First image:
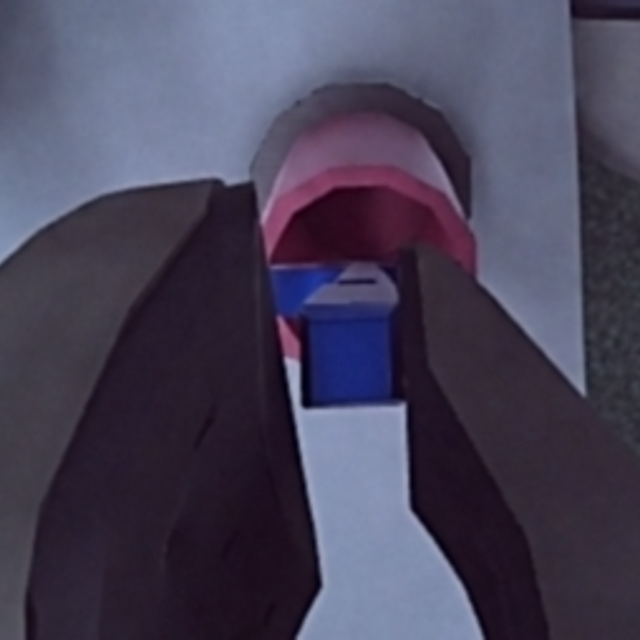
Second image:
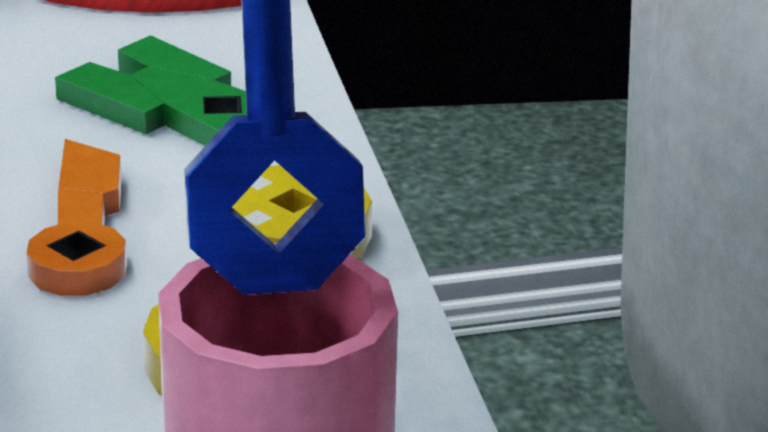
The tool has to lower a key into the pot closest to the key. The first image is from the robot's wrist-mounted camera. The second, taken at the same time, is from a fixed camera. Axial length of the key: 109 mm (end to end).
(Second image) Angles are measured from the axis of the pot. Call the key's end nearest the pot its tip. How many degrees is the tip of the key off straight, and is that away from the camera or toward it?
17°, toward the camera
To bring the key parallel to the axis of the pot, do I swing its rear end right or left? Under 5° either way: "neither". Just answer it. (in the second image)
neither
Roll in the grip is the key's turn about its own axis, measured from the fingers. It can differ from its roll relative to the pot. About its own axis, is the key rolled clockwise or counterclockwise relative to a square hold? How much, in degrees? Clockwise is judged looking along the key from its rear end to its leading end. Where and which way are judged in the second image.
Clockwise, 2°
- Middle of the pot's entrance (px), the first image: (364, 276)
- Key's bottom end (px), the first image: (365, 281)
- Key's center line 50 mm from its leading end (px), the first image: (361, 299)
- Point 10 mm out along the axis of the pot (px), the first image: (365, 294)
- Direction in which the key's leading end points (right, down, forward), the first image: [-0.02, 0.09, 1.00]
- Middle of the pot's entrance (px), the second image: (278, 301)
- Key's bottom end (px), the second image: (278, 288)
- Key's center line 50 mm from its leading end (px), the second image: (267, 33)
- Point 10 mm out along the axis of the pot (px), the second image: (277, 258)
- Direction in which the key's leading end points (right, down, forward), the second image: [0.03, 0.98, 0.22]
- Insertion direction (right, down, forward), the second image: [-0.02, 0.87, 0.50]
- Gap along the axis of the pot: 3.1 mm
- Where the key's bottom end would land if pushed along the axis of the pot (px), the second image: (278, 301)
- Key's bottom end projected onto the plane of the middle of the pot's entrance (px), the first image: (365, 275)
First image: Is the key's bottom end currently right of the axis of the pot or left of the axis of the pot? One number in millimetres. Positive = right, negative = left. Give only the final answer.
+0.1
